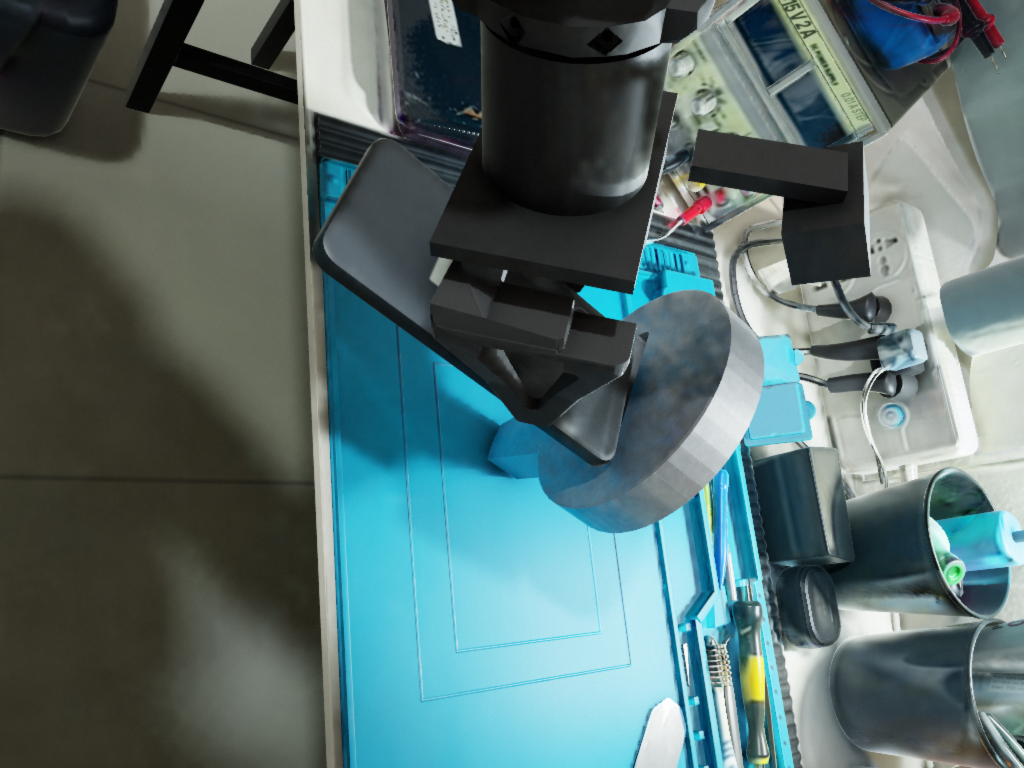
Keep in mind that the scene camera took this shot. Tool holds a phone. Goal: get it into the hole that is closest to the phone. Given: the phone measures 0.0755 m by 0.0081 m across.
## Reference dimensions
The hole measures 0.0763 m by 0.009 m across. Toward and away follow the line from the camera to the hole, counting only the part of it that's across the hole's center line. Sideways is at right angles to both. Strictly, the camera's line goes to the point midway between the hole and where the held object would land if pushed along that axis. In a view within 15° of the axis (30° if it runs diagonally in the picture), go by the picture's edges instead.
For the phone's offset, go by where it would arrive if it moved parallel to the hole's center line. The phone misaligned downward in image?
Yes
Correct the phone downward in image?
No
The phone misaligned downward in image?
Yes
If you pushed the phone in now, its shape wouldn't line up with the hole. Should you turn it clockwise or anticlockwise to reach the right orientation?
Turn it clockwise.
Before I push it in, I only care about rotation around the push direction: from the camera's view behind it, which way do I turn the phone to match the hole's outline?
Clockwise
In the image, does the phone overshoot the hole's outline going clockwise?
No.
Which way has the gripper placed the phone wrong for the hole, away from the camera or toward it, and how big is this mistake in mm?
Toward the camera, 9 mm.
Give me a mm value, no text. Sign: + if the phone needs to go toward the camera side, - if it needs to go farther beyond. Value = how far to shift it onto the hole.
-9
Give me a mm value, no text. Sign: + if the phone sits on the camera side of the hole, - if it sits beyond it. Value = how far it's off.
9
